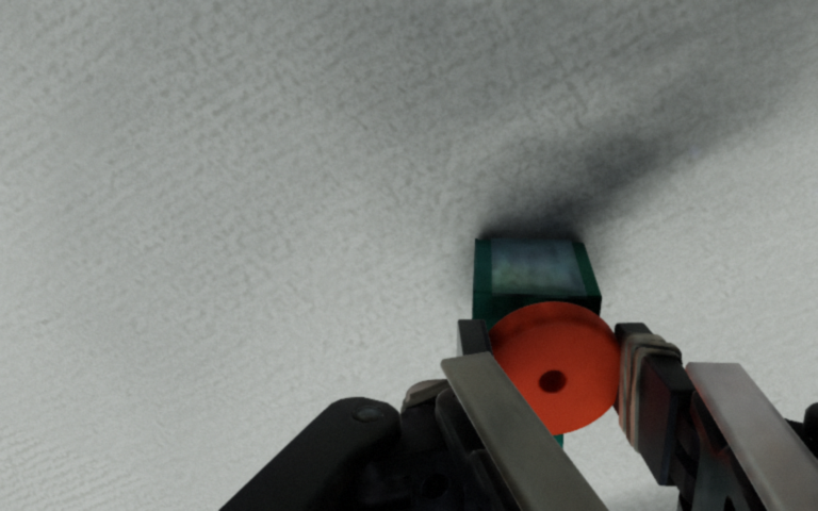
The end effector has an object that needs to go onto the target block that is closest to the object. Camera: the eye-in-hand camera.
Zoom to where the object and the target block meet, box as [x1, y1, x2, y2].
[410, 210, 660, 460]
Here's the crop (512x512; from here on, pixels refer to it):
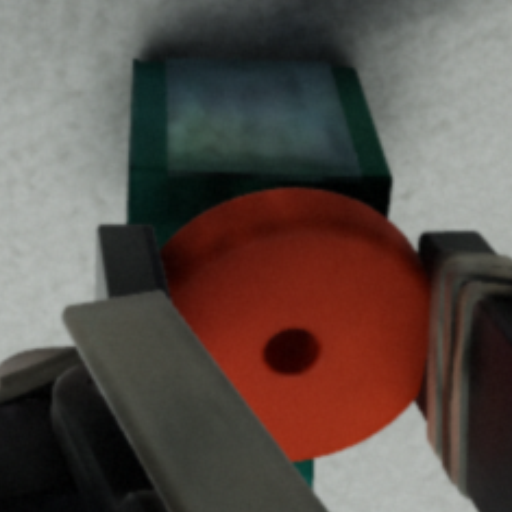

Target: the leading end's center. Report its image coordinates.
(277, 306)

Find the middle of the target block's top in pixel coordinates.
(254, 257)

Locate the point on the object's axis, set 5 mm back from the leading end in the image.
(285, 331)

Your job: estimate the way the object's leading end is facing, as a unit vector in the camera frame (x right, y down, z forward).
[-0.01, -0.46, 0.89]

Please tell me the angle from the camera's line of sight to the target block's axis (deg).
30.9

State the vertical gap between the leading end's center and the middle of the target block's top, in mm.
16.1

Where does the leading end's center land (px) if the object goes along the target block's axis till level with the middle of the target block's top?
(268, 241)

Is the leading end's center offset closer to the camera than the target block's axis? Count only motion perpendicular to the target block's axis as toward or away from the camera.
Yes

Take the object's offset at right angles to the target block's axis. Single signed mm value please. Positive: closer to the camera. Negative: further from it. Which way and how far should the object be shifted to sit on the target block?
-2.2

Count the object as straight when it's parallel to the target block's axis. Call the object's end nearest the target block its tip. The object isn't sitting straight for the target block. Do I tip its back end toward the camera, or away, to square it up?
Toward

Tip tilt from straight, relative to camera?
4.3° toward the camera.

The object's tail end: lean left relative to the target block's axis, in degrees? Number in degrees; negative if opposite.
-6.2

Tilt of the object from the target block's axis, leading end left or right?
Left
